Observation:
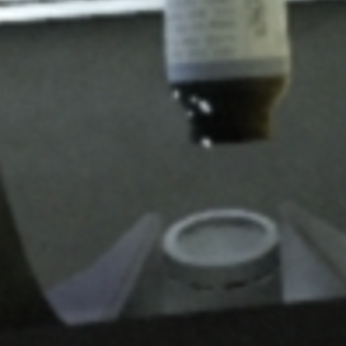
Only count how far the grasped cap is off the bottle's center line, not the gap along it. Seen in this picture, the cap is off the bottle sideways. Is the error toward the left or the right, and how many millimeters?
Toward the left, 2.9 mm
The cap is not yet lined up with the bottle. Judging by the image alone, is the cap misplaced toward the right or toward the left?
Toward the left
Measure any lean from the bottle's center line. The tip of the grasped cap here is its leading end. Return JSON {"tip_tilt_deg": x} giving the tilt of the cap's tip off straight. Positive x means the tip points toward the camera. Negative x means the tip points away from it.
{"tip_tilt_deg": 13}
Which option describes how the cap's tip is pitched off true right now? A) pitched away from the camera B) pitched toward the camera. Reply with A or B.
B
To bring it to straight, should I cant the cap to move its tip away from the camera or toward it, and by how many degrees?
Tip away from the camera, 13°
